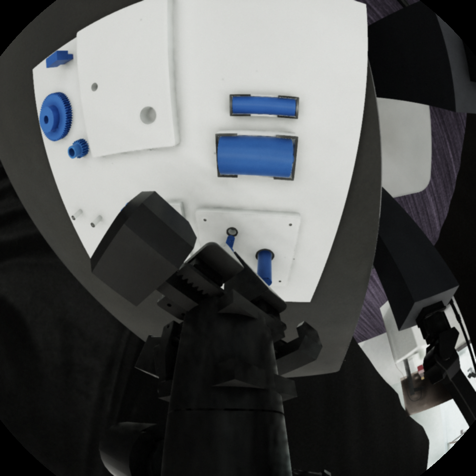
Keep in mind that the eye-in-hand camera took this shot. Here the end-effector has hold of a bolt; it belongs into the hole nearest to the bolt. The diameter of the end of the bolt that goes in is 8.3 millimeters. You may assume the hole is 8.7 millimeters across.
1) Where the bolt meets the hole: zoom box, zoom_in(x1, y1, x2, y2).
zoom_in(190, 180, 290, 280)
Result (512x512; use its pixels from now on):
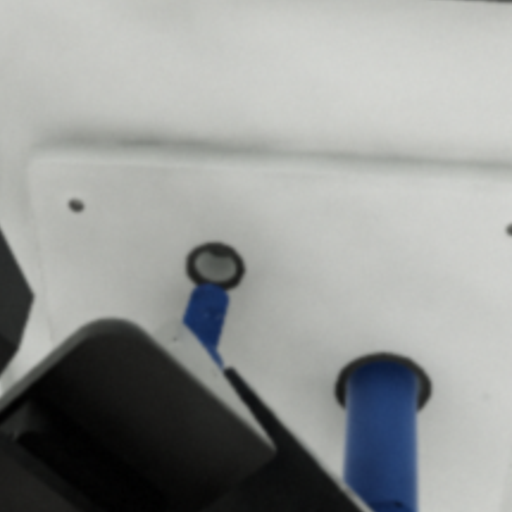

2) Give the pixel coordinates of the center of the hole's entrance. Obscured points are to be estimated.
(215, 267)

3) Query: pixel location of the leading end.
(209, 298)

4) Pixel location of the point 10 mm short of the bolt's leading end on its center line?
(201, 328)

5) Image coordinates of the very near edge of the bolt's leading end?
(213, 283)

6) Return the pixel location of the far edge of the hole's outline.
(211, 283)

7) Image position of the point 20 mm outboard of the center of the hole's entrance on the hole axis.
(201, 328)

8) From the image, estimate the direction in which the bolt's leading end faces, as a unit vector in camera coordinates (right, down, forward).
[0.15, -0.62, 0.77]

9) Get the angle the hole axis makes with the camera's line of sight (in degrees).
38°

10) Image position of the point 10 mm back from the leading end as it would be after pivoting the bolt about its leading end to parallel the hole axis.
(202, 328)

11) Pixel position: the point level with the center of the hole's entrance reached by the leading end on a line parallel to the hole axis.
(212, 285)

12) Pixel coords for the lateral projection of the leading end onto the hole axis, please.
(212, 280)

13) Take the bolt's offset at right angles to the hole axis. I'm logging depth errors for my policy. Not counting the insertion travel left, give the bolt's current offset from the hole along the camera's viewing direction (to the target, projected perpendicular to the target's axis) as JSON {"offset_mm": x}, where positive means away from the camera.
{"offset_mm": 4.8}

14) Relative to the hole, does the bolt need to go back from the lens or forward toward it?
Forward toward the lens, 4.8 mm.

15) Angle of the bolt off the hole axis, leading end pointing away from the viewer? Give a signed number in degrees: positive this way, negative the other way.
-1
